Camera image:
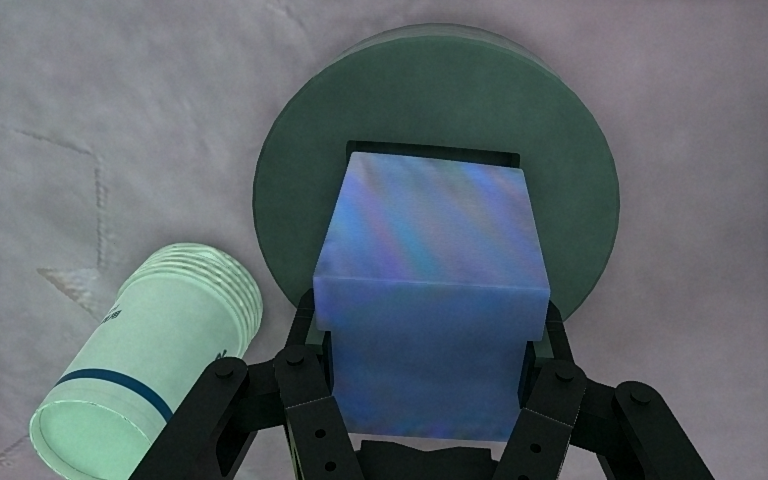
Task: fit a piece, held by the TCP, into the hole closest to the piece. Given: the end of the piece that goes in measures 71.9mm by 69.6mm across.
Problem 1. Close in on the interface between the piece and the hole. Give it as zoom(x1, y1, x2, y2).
zoom(220, 20, 650, 450)
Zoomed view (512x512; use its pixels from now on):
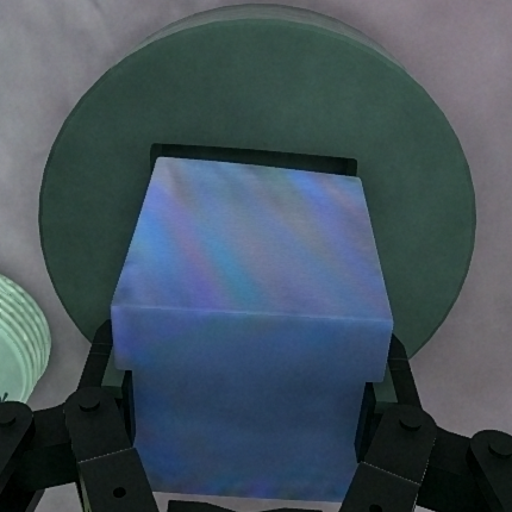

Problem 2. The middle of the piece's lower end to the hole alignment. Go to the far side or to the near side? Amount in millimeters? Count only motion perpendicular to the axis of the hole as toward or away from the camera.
0 mm

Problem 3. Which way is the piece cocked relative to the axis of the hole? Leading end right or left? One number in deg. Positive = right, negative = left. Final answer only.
-2

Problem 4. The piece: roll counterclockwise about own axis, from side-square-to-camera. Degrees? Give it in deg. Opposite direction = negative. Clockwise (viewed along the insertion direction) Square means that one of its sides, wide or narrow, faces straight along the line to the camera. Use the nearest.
-5

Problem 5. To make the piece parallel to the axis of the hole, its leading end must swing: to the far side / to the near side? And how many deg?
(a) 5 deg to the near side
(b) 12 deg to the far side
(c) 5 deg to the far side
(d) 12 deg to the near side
c

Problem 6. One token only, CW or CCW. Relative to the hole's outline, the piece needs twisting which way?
CCW

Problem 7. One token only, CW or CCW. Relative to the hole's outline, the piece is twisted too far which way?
CW
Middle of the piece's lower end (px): x=251, y=255
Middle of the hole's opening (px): x=249, y=247
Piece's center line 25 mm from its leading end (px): x=250, y=296
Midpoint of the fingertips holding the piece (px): x=247, y=337
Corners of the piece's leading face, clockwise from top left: x=157, y=155, x=367, y=171, x=331, y=341, x=153, y=326
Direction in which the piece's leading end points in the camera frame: [0.08, -0.54, 0.84]
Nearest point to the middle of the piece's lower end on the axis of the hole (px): x=248, y=255
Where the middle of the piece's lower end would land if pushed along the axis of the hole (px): x=251, y=247
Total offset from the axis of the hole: 1 mm
